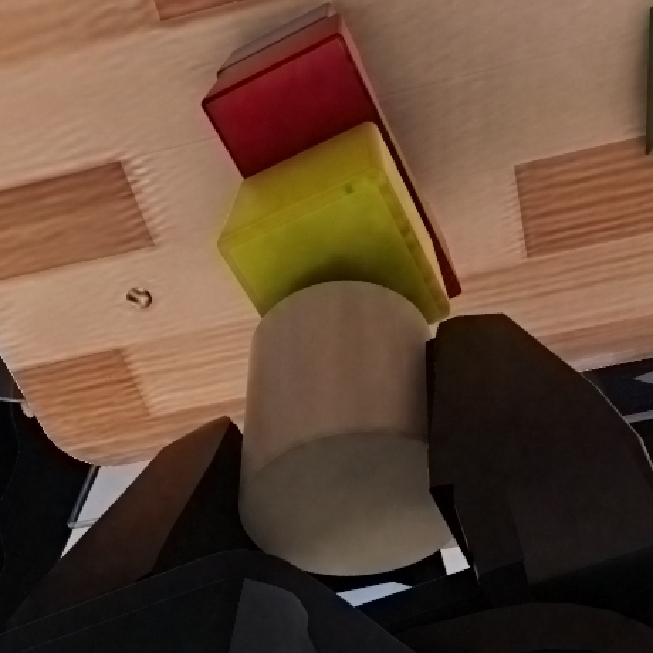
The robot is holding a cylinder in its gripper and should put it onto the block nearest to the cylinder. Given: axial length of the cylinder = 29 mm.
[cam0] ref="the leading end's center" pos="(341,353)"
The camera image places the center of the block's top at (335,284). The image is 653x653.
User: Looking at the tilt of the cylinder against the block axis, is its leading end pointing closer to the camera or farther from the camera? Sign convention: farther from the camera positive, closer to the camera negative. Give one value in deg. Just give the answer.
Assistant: -6.1

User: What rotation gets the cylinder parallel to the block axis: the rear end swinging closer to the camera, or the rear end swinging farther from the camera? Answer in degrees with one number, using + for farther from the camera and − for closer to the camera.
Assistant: -6.1

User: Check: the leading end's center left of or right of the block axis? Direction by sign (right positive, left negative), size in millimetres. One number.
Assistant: 1

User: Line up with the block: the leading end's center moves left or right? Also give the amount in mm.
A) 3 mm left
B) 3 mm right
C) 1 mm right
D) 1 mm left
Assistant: D

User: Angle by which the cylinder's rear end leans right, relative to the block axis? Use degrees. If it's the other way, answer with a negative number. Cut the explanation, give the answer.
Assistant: 4.2

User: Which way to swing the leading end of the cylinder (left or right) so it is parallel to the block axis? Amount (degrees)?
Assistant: Right, 4.2°

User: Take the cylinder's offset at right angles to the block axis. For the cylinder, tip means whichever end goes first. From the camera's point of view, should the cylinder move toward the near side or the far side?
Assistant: Toward the near side.

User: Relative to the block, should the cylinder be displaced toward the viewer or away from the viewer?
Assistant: Toward the viewer

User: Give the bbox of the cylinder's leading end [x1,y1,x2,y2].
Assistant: [249, 278, 431, 418]

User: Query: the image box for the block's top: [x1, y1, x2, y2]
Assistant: [211, 169, 453, 382]

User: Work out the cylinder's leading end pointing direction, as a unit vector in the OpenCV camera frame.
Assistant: [-0.08, -0.54, 0.84]

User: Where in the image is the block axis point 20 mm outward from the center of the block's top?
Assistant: (334,358)

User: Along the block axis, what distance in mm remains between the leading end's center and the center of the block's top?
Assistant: 5 mm

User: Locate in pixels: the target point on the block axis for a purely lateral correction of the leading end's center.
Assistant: (335,301)

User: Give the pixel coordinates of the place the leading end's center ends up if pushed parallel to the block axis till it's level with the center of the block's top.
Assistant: (341,334)

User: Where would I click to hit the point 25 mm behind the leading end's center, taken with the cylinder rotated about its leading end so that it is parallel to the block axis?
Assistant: (340,470)
